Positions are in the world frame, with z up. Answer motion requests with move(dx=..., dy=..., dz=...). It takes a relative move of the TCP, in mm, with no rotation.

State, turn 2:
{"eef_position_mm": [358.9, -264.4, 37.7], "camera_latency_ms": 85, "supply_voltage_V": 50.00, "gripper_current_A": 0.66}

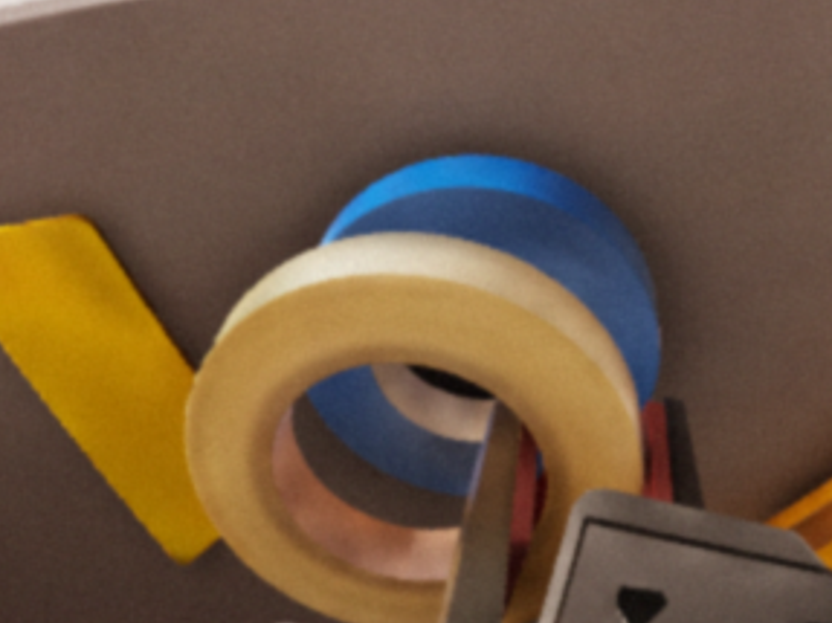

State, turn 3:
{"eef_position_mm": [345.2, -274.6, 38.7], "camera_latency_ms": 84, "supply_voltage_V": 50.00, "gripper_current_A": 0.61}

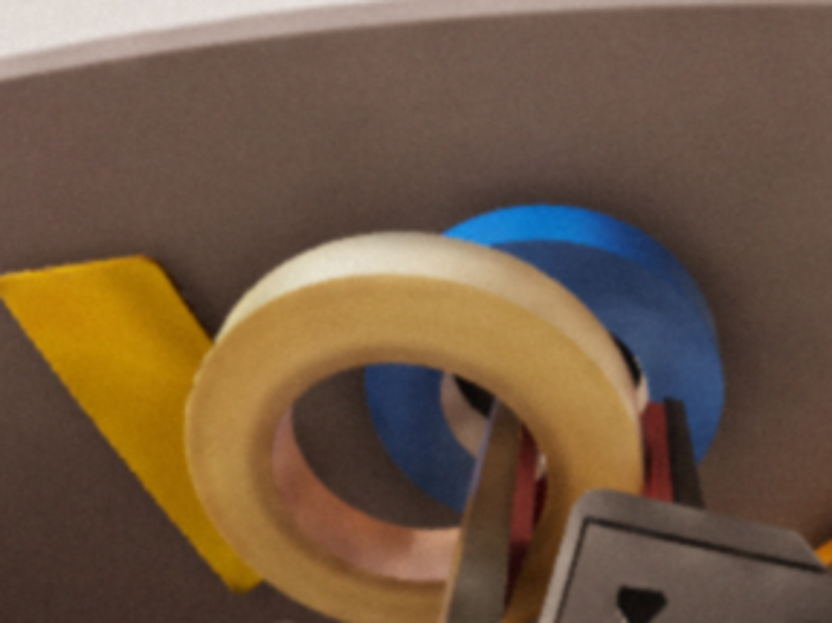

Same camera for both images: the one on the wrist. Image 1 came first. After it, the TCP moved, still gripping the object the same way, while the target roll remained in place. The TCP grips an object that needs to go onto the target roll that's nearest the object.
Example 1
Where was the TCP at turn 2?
[358.9, -264.4, 37.7]
